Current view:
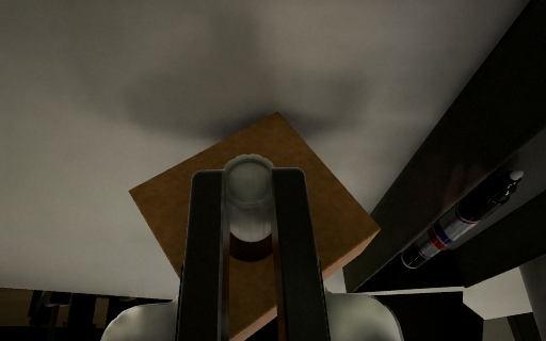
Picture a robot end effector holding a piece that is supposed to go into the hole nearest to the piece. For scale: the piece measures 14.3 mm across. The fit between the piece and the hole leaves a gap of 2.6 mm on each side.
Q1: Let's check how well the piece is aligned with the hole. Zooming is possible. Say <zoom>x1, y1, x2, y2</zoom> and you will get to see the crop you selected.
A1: <zoom>120, 150, 310, 340</zoom>
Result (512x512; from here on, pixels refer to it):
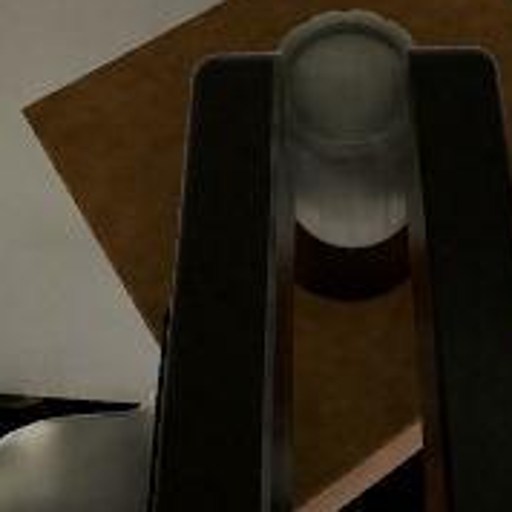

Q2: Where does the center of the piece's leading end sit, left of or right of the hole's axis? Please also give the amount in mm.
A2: right, 0.5 mm

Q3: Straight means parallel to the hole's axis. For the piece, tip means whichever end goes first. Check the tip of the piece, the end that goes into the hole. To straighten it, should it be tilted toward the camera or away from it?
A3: Toward the camera

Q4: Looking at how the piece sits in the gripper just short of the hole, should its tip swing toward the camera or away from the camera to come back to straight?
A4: Its tip should swing 6° toward the camera.

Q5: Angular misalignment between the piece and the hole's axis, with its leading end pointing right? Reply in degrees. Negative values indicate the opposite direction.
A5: 1
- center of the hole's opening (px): [349, 217]
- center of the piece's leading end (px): [353, 181]
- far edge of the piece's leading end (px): [352, 118]
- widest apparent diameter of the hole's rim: 171 px
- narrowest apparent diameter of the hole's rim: 161 px
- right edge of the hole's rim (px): [434, 215]
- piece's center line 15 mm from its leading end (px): [351, 134]
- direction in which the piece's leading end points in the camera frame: [-0.04, 0.40, 0.91]
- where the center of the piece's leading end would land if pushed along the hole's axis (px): [353, 215]
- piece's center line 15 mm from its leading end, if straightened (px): [353, 119]
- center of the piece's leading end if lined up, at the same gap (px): [349, 183]
